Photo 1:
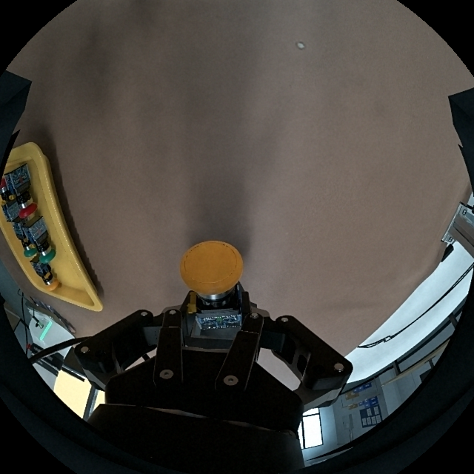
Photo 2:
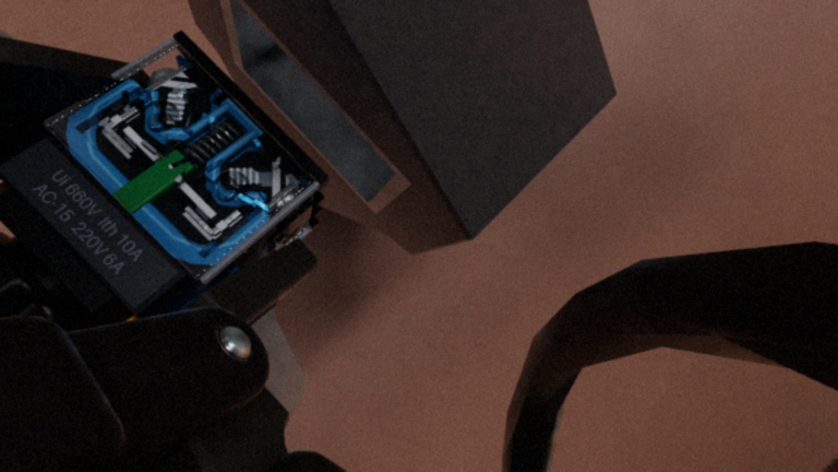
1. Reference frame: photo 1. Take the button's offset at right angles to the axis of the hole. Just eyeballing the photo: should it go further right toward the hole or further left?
It should go further left.
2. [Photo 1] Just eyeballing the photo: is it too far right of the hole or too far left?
It's too far right.
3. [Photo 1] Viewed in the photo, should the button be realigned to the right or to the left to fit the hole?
Left
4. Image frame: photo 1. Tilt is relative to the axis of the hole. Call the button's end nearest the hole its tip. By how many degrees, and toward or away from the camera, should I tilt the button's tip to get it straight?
8 degrees, toward the camera.
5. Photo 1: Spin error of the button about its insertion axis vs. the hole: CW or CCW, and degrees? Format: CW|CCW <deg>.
CCW 8
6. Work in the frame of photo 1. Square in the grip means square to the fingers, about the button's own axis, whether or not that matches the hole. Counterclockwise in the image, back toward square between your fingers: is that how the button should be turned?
No
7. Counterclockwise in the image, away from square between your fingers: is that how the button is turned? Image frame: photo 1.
Yes
